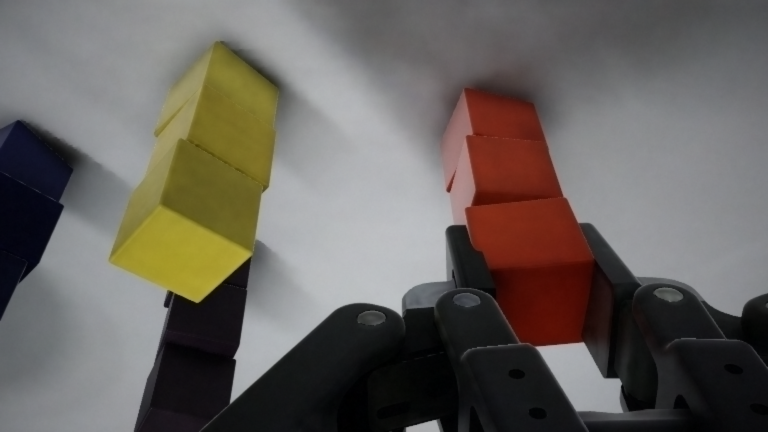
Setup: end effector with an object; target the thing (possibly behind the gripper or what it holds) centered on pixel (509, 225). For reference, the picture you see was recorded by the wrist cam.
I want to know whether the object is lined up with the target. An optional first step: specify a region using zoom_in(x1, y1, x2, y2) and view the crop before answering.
zoom_in(340, 50, 680, 390)
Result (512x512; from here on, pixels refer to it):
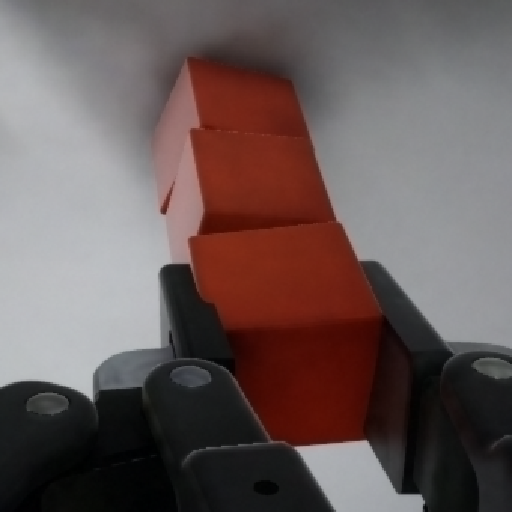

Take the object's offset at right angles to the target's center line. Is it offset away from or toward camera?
Toward

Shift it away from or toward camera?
Away

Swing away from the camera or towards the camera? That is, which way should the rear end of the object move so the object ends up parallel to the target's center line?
away

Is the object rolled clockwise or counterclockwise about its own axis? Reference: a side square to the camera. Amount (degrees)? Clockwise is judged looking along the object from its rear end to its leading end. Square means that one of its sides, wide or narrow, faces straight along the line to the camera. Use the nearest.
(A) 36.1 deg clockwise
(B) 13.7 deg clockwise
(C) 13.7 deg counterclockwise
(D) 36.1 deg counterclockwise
B

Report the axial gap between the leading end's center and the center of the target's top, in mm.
18.2 mm

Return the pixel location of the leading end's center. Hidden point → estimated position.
(263, 288)

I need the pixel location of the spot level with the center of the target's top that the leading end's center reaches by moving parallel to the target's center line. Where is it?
(246, 217)

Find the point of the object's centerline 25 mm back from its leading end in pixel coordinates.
(293, 387)

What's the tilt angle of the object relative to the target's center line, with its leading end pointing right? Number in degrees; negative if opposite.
-2.4

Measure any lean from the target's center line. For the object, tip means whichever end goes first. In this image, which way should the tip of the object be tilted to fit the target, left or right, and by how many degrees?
Right, 2.4 degrees

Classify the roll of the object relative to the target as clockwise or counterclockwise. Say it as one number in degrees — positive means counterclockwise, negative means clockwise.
13.5

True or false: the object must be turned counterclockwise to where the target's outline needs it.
False

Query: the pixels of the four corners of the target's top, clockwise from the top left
(205, 210), (339, 220), (299, 313), (175, 304)

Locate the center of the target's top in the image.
(254, 264)
